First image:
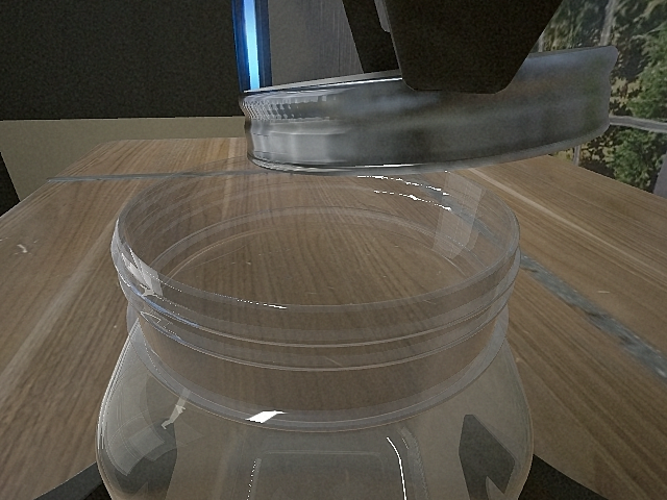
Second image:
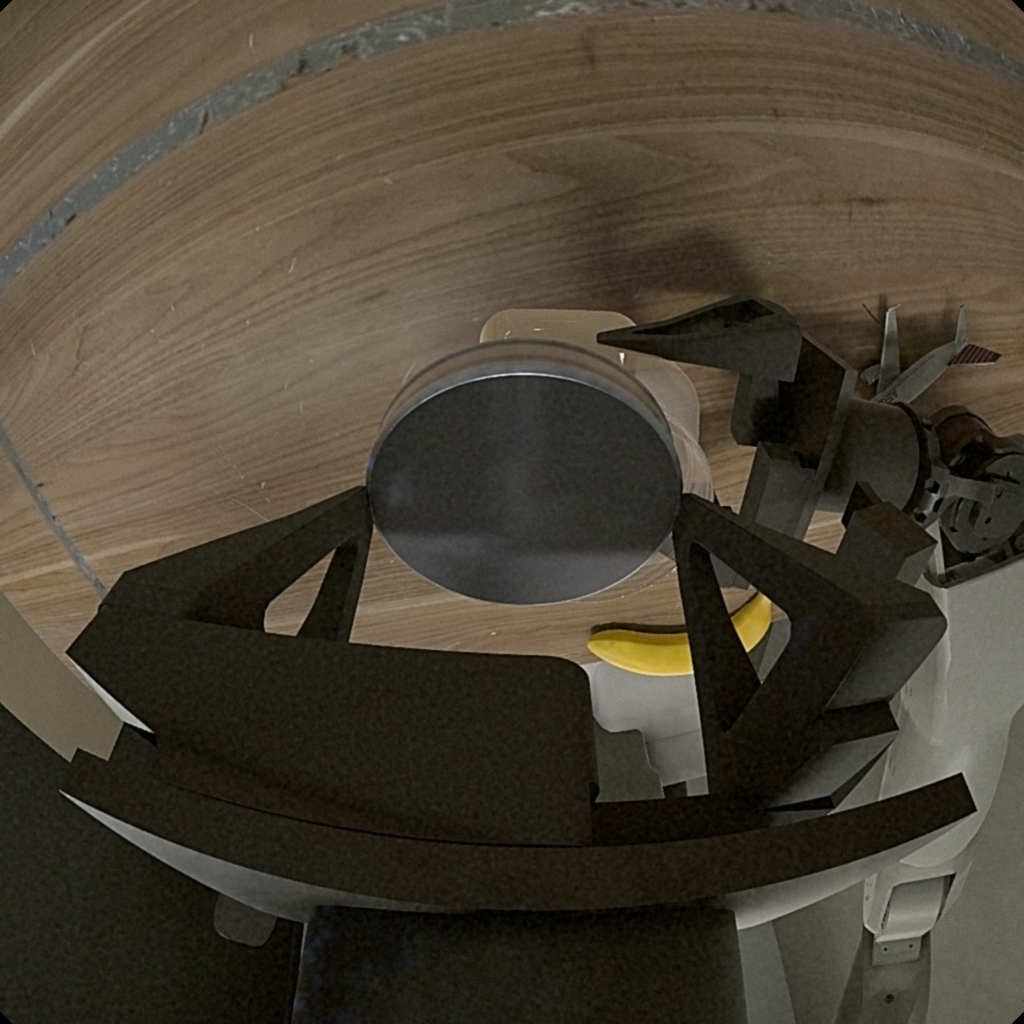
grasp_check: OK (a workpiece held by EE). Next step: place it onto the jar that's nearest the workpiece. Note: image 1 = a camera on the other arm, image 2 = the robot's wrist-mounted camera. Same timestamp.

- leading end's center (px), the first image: (410, 132)
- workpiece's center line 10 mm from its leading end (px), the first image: (409, 92)
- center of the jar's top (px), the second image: (603, 522)
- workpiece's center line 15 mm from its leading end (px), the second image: (523, 513)
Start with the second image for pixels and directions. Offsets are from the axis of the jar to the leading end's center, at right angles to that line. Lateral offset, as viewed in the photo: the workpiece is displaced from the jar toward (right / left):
Left
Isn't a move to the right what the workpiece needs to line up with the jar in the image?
Yes
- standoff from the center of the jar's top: 8.0 mm
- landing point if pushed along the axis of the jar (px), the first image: (407, 162)
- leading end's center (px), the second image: (524, 476)
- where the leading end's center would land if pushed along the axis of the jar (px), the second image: (522, 462)
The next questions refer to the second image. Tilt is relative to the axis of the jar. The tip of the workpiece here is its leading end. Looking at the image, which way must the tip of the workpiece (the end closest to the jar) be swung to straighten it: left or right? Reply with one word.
left
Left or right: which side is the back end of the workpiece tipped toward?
Left
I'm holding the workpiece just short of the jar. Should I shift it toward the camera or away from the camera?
I should shift it away from the camera.
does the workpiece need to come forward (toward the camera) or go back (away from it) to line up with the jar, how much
back, 28.9 mm
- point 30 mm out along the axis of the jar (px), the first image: (321, 33)
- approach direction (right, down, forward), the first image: [-0.02, 0.88, 0.48]
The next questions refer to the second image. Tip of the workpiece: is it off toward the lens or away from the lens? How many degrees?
Toward the lens, 6.7°
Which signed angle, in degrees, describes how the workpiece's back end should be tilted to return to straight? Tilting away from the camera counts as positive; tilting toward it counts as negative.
-6.7°
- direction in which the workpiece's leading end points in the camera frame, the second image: [0.03, -0.69, 0.72]
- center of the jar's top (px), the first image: (320, 196)
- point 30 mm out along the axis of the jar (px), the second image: (622, 585)
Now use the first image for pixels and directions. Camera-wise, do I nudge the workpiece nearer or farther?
nearer
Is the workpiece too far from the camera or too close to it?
Too far from the camera, by 29.2 mm.
